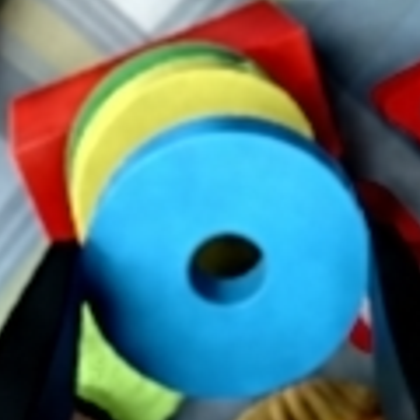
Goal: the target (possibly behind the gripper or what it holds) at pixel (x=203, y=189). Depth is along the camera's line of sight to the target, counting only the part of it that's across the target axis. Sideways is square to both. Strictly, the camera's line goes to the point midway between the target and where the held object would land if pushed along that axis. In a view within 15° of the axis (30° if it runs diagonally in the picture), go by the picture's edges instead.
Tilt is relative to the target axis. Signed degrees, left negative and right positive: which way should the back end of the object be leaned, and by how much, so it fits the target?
+13.3°
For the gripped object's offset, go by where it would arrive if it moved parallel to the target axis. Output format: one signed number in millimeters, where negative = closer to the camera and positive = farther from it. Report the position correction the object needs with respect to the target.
-2.0
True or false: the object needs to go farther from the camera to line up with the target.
False
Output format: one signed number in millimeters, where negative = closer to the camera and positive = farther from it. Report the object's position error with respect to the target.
2.0
